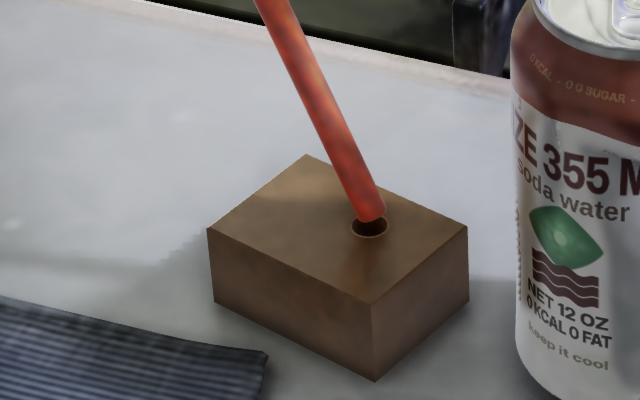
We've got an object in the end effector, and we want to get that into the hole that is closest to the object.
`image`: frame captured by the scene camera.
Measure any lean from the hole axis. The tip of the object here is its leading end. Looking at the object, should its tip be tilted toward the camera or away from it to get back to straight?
away

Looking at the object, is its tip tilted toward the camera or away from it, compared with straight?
toward

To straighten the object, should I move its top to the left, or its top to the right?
Top to the right

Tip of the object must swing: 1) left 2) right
1

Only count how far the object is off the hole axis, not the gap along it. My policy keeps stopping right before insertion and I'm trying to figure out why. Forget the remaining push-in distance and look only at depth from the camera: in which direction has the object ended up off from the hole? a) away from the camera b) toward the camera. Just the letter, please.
a

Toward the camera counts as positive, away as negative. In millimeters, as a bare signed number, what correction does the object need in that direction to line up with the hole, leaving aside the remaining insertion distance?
2.7

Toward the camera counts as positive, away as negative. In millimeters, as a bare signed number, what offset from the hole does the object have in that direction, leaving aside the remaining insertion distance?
-2.7

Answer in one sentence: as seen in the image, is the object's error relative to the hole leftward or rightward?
Its error is rightward.

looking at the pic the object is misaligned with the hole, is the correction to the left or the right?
to the left
